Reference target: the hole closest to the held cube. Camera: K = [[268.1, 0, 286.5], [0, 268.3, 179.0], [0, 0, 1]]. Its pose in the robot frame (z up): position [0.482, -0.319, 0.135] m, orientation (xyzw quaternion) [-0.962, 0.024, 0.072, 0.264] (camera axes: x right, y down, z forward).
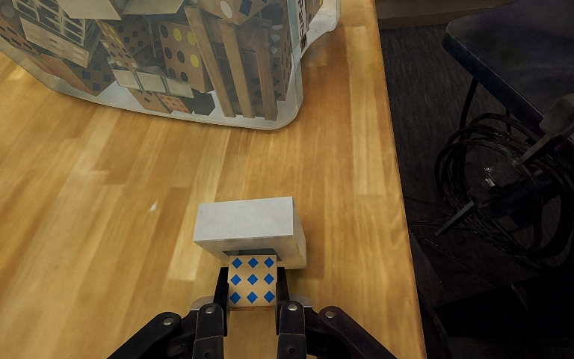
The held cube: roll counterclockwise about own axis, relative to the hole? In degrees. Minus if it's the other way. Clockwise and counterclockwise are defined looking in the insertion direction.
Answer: -14.5
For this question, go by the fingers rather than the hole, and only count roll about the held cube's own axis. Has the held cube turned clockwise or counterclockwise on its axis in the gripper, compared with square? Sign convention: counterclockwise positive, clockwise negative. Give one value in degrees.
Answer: -0.2
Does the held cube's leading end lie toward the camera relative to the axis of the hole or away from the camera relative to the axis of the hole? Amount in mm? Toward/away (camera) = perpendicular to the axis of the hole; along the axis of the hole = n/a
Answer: Hard to tell from this view: probably between 9.0 mm toward and 2.0 mm away. I'd look again from closer, or from another side.
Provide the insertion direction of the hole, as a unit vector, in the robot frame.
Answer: [0.00, 1.00, 0.00]
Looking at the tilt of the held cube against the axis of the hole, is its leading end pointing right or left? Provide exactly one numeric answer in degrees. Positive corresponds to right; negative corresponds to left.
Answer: -0.1
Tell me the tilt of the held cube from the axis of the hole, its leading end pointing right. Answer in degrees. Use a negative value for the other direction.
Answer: -0.1
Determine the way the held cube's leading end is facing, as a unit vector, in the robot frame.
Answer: [0.00, 1.00, 0.01]
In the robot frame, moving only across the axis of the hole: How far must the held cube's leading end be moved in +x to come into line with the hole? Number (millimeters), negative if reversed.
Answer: -0.1
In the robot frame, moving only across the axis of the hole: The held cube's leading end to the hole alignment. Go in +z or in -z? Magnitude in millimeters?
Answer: +z, 0.2 mm
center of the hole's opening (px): (253, 256)
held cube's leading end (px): (253, 259)
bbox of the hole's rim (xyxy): [221, 248, 282, 263]
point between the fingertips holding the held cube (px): (253, 279)
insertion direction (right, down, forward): [-0.01, -0.86, 0.51]
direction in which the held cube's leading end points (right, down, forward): [-0.01, -0.86, 0.50]
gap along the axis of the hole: 2.2 mm
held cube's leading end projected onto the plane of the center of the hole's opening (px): (254, 256)
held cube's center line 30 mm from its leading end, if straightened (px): (251, 308)
